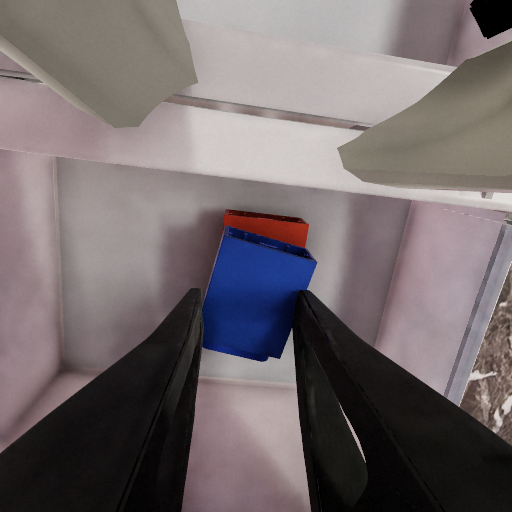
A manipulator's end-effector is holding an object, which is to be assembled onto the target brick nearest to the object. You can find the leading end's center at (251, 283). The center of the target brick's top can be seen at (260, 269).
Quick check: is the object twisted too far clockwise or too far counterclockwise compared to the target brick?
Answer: clockwise
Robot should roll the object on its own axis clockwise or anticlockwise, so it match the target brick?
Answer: anticlockwise
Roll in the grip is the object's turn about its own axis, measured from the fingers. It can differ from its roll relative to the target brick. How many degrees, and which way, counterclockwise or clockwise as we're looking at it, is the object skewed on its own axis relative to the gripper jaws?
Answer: 15 degrees clockwise
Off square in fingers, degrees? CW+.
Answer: +15°
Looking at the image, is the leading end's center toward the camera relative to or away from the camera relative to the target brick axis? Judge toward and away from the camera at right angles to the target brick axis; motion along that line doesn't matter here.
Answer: away
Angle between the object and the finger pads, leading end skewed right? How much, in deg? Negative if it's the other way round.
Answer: 0
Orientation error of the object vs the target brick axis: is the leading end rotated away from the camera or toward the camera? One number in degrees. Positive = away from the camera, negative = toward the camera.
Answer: -2
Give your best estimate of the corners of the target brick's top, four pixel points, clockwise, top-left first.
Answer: (223, 213), (310, 224), (293, 318), (213, 311)
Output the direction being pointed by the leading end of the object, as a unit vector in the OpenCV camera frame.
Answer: [-0.06, -0.30, 0.95]
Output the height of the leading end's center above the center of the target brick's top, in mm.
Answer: 1.7 mm
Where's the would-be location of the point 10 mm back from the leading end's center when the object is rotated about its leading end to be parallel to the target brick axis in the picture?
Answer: (252, 293)
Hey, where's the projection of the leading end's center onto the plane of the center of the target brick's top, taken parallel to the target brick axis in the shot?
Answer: (251, 282)
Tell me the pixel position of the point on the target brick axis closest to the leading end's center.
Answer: (260, 270)
